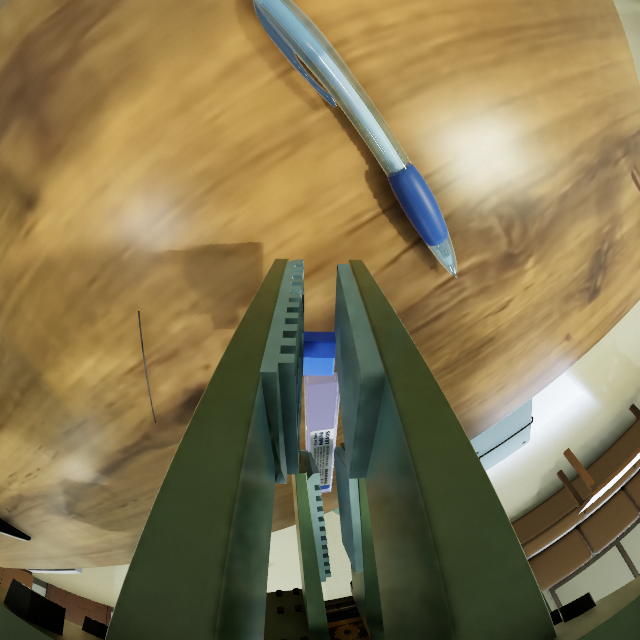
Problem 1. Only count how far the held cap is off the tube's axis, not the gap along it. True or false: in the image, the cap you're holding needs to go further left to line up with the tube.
False
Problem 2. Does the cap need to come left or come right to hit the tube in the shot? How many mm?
Right, 2 mm
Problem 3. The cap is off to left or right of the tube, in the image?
Left
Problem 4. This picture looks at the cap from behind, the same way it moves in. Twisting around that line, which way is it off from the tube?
Clockwise.
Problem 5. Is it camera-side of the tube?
Yes.
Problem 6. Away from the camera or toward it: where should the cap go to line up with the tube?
Away from it
